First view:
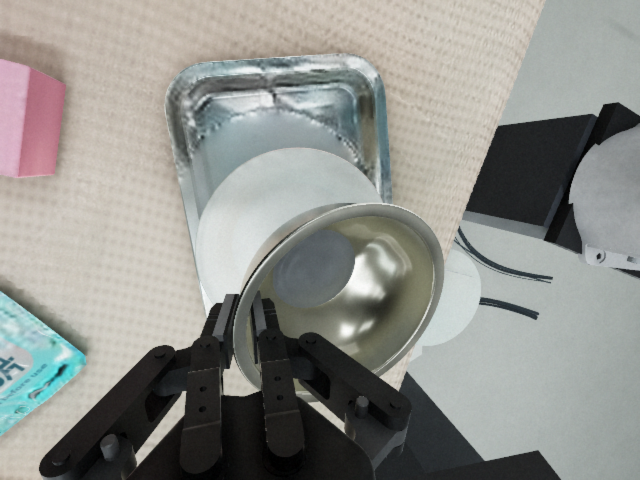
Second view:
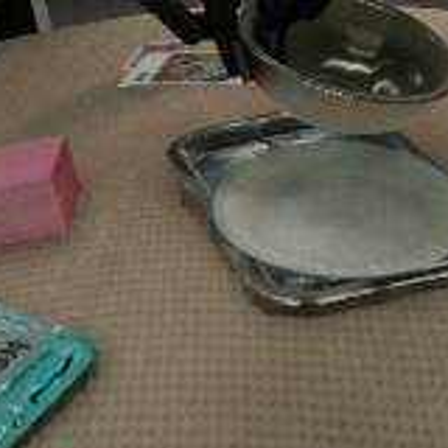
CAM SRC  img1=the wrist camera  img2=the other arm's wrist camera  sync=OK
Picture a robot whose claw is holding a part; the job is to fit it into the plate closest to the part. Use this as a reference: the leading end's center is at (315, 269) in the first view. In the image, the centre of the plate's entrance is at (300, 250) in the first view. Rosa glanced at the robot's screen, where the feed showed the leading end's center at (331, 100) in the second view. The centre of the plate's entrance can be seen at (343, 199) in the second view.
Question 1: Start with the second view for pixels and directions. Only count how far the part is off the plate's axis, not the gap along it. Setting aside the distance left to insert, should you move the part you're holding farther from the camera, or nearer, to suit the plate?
Nearer

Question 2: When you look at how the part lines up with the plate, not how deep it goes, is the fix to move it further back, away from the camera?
No

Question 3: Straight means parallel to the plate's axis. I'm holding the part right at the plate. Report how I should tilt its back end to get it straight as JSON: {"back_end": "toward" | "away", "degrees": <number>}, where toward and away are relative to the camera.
{"back_end": "away", "degrees": 10}

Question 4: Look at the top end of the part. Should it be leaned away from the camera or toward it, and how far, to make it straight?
Away from the camera, 10 degrees
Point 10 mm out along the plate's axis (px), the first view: (302, 253)
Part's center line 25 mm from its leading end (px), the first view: (330, 288)
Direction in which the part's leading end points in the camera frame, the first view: [-0.40, -0.42, 0.81]
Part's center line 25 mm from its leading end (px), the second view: (341, 72)
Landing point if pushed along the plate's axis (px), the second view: (331, 196)
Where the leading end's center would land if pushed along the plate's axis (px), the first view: (293, 244)
